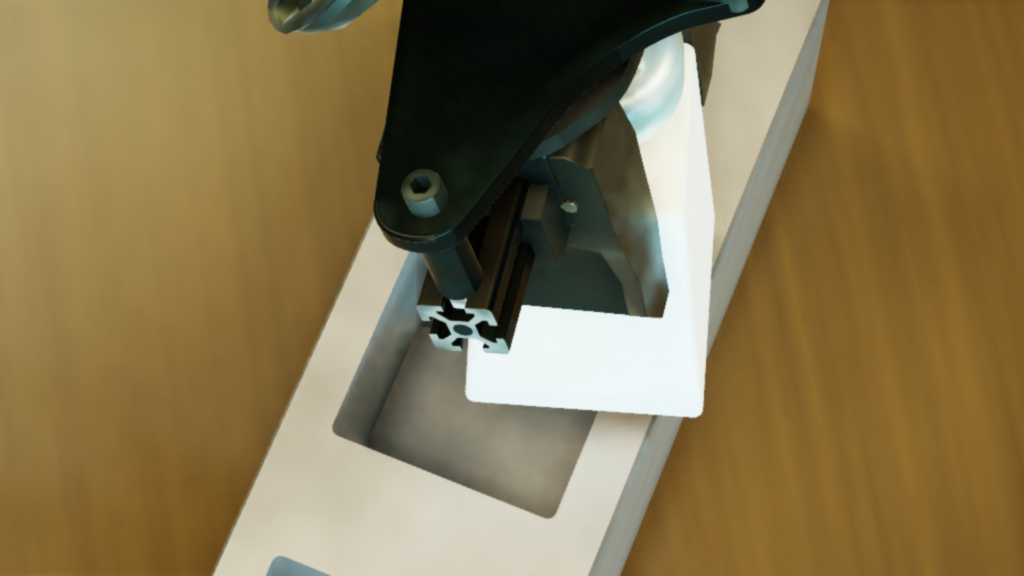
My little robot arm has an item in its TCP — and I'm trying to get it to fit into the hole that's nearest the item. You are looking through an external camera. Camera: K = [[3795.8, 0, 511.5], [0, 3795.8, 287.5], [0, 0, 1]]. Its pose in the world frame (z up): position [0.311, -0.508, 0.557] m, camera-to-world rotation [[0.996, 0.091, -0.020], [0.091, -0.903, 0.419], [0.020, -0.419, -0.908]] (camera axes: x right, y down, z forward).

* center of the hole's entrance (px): (484, 373)
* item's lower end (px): (591, 307)
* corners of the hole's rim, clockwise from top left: (418, 230), (639, 310), (553, 520), (327, 437)
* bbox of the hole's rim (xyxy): [327, 230, 639, 520]
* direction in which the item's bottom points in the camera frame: [0.05, 0.47, 0.88]
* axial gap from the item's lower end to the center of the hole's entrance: 0.0031 m
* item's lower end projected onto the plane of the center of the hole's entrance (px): (590, 315)
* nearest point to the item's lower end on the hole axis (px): (485, 364)
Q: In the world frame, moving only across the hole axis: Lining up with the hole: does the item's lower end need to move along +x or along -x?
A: -x
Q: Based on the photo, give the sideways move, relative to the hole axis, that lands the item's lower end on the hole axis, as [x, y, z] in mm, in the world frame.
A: [-14.8, -10.8, 0.0]
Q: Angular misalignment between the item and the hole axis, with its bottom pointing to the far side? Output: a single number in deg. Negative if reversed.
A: -3.2
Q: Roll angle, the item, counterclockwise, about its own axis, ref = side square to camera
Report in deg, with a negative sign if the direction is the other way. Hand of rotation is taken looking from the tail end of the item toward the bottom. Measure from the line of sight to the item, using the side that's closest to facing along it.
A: -7.5
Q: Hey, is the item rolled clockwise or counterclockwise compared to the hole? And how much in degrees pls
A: 16.8° counterclockwise
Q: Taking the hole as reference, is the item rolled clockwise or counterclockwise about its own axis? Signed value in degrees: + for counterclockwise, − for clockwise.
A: 16.8
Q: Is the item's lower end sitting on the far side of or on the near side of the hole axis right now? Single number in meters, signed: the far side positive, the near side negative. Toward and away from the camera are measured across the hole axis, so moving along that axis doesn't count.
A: 0.0104
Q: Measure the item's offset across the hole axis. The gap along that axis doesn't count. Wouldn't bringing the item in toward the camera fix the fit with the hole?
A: Yes
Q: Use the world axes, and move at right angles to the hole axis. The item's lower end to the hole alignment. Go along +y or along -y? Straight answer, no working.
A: -y
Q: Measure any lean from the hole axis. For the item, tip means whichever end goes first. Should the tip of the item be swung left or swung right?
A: It should be swung left.
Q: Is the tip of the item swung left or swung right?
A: It's swung right.
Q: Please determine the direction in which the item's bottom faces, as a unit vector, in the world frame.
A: [0.08, -0.05, -1.00]
